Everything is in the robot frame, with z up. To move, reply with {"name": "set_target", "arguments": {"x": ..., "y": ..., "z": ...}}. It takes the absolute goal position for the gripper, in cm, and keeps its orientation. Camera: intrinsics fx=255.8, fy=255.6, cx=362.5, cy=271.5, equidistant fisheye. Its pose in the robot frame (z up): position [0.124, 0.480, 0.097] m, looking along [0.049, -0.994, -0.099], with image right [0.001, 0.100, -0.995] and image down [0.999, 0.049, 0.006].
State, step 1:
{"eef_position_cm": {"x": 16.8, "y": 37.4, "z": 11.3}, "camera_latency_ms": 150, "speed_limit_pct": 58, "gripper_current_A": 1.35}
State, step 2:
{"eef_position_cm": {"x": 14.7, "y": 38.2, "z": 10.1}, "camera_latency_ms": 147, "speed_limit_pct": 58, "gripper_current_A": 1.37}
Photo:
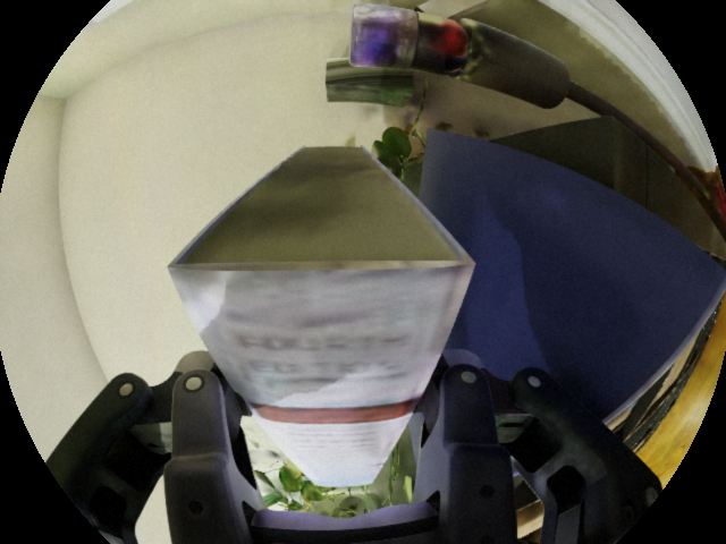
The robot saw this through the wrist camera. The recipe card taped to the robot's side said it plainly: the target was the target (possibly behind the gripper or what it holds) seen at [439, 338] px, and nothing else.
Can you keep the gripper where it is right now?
{"name": "set_target", "arguments": {"x": 14.7, "y": 38.2, "z": 10.1}}

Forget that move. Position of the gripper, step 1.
{"x": 16.8, "y": 37.4, "z": 11.3}
